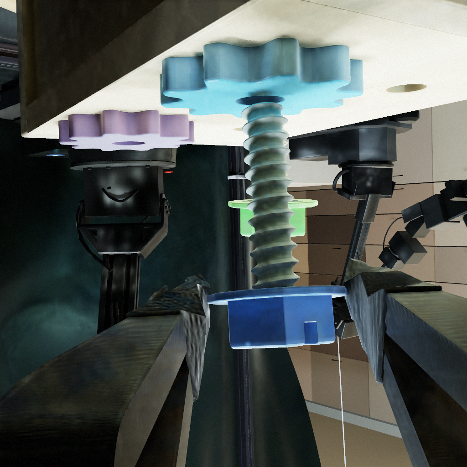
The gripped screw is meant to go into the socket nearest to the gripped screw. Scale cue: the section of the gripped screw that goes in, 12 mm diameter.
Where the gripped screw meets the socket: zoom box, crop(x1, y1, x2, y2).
crop(140, 60, 360, 280)
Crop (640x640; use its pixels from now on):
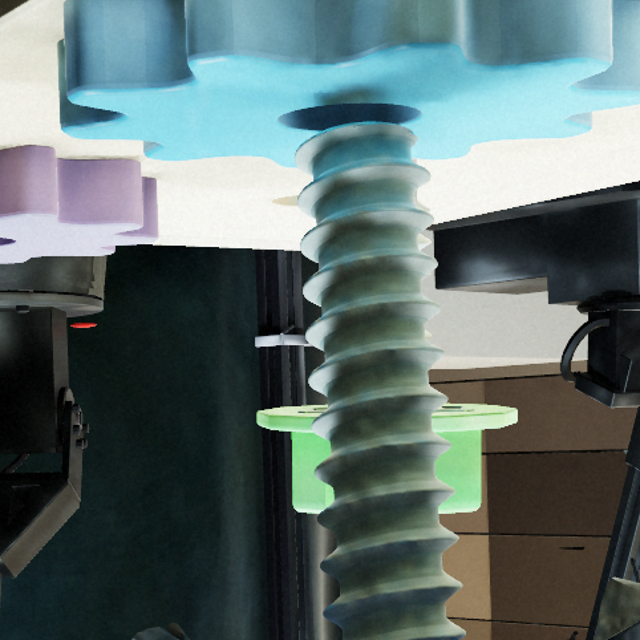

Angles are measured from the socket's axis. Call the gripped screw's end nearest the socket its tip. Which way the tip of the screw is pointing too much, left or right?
It points too much to the left.

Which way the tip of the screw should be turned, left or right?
It should be turned to the right.
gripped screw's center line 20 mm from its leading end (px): (370,360)
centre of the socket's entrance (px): (349,118)

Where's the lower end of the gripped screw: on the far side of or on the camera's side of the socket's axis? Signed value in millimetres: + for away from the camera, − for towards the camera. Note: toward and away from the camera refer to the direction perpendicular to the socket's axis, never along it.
-7

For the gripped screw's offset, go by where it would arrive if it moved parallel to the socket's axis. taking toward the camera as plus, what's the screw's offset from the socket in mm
+7 mm

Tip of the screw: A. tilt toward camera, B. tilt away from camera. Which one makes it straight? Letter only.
A

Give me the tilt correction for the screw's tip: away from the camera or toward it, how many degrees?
Toward the camera, 11°
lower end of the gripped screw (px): (354,139)

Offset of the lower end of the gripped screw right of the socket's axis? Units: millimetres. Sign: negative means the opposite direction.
0

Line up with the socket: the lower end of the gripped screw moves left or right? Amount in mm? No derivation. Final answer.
0 mm
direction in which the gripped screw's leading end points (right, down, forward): [-0.06, -0.99, 0.16]
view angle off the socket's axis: 79°
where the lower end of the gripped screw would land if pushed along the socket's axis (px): (353,102)
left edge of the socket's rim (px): (277,121)
